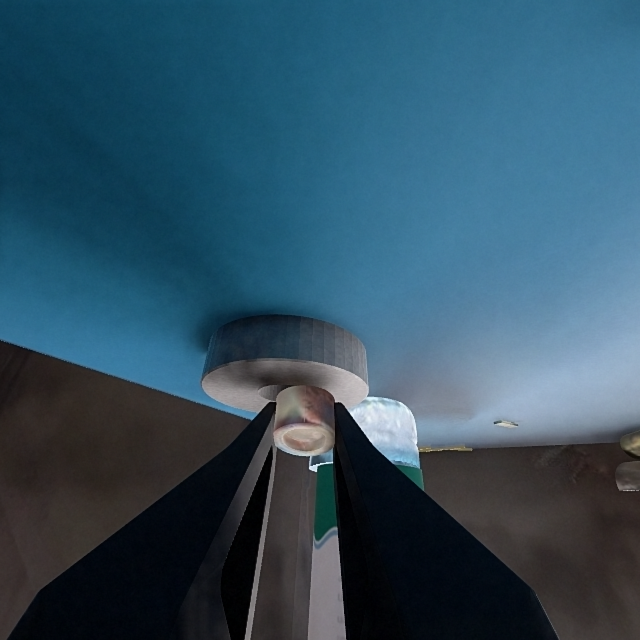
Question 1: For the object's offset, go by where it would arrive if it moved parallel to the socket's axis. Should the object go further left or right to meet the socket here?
left
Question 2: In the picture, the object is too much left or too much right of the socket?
Too much right
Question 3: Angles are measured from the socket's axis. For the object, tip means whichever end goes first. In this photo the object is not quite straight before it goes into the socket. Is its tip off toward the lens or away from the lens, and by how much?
Away from the lens, 14°
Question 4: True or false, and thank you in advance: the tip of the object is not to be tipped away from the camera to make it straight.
True
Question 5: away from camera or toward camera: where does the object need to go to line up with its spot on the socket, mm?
away from camera, 9.4 mm
